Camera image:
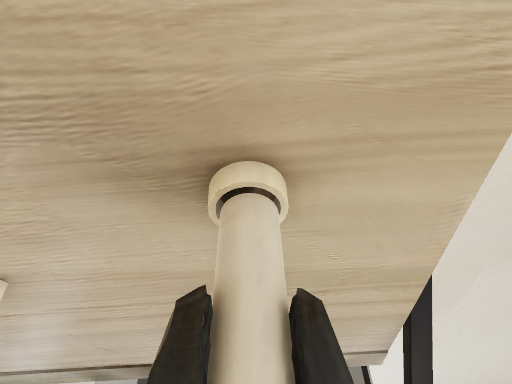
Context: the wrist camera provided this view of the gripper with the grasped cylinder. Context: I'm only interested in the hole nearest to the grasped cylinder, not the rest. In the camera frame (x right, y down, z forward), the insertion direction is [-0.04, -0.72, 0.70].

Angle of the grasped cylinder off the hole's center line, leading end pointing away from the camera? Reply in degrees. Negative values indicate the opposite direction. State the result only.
+8
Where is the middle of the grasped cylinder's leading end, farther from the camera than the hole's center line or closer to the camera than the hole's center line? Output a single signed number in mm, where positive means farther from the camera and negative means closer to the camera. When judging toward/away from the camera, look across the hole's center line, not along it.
+0.2
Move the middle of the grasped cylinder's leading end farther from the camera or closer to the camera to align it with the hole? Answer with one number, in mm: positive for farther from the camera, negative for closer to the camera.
-0.2
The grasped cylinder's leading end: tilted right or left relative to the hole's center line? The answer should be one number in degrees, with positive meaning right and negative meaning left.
+1
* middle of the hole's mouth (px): (248, 210)
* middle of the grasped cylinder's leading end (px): (249, 215)
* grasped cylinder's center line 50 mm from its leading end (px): (250, 301)
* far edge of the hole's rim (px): (248, 230)
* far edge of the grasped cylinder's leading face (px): (249, 236)
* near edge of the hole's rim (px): (247, 187)
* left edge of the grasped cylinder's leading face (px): (220, 216)
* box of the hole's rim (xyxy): [215, 187, 280, 229]
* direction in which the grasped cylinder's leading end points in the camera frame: [-0.02, -0.62, 0.79]
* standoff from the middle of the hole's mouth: 3.4 mm
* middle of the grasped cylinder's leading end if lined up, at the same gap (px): (248, 215)
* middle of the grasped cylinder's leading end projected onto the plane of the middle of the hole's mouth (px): (249, 210)
